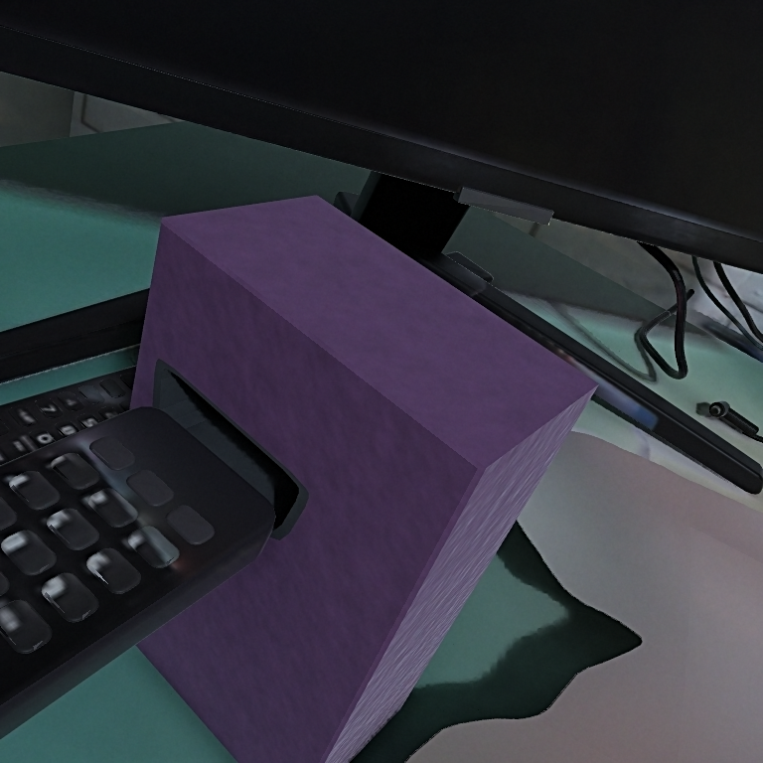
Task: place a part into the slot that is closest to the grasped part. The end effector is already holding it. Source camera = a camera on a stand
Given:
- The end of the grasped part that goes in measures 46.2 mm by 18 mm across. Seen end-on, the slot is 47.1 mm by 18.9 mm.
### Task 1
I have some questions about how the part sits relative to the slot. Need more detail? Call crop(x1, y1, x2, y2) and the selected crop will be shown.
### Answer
crop(0, 220, 420, 640)
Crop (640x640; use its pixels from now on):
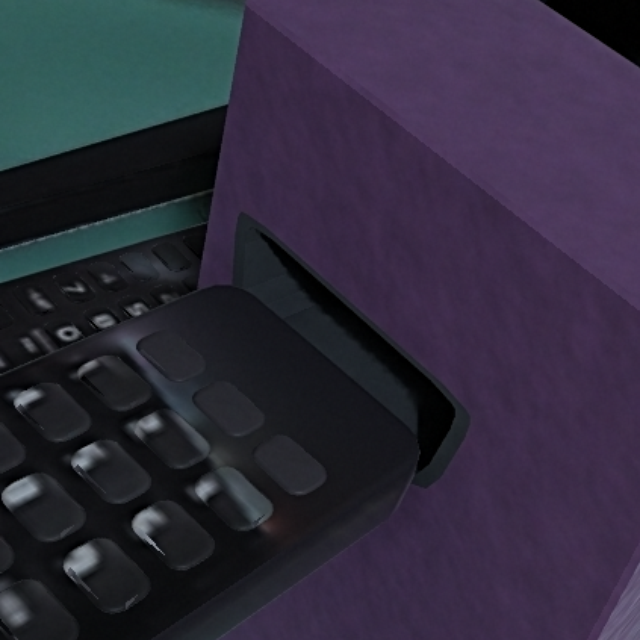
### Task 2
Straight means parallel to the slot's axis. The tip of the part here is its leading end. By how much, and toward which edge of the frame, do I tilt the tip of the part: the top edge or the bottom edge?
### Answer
3° toward the bottom edge
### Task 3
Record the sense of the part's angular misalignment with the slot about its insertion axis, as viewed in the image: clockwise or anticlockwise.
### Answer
anticlockwise
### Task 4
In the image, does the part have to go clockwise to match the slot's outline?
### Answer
Yes.
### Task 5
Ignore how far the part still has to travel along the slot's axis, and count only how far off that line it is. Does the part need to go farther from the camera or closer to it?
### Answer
Closer to the camera, by 3.9 mm.
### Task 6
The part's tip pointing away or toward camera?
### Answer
toward
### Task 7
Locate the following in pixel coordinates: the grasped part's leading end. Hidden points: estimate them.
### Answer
(323, 392)
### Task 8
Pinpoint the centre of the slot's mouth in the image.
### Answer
(336, 353)
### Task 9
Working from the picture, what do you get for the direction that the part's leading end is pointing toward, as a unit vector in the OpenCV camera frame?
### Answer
[0.60, -0.33, 0.73]
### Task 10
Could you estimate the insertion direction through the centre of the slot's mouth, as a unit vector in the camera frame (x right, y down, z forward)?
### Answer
[0.60, -0.28, 0.75]
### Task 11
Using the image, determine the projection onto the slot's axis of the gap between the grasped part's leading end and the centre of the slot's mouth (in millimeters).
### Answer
2.4
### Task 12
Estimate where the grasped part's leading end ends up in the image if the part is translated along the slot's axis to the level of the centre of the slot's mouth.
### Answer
(335, 386)
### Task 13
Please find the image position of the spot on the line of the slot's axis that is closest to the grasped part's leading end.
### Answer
(324, 359)
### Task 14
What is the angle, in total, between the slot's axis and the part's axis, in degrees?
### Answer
3
